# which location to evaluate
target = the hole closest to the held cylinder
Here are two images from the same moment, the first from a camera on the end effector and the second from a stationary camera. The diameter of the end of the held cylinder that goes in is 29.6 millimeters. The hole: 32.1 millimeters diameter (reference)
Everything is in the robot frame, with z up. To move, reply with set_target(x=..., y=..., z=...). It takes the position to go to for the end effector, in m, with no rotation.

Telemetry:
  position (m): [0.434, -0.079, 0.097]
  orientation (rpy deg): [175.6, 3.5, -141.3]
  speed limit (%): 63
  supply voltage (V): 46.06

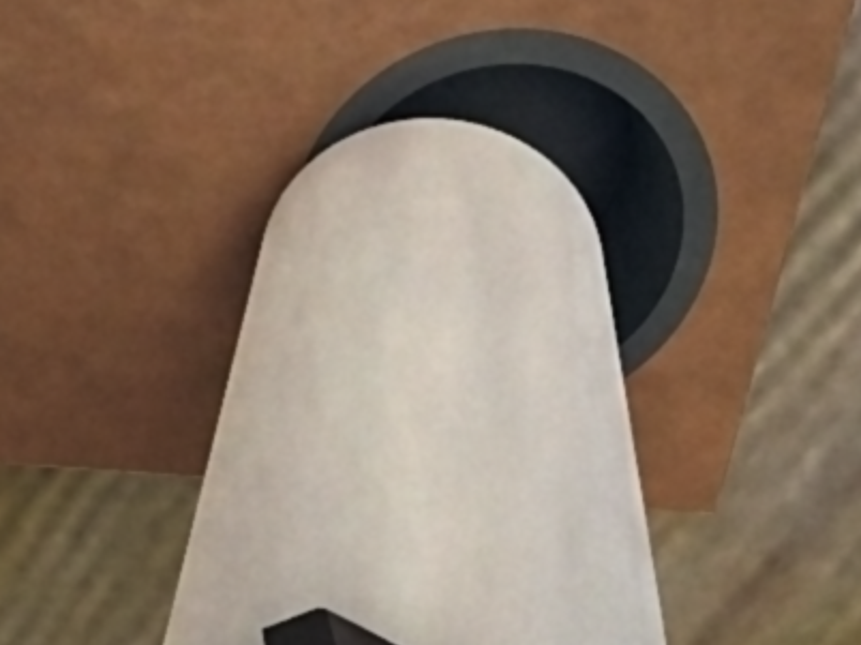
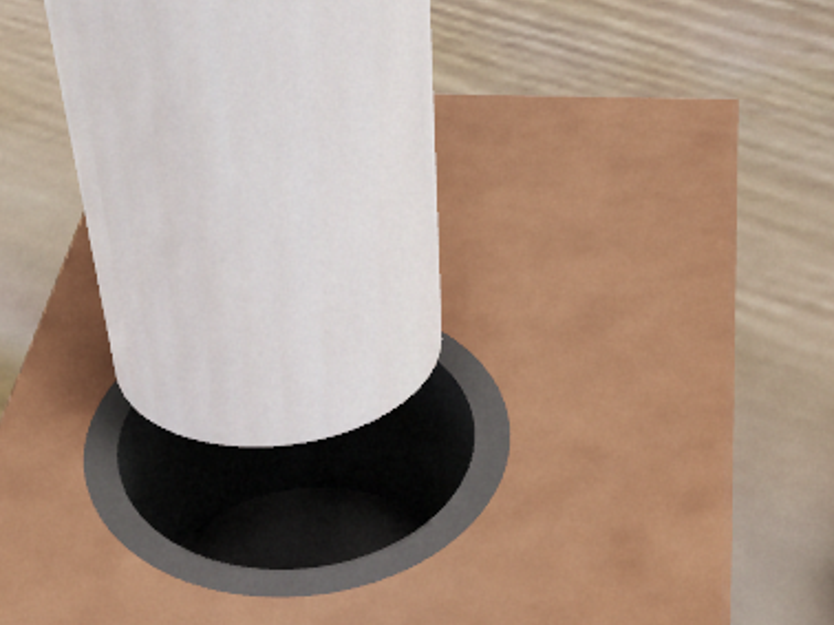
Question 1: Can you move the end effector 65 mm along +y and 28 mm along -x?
set_target(x=0.406, y=-0.014, z=0.097)
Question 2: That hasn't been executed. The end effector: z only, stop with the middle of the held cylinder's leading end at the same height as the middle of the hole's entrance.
set_target(x=0.434, y=-0.079, z=0.093)
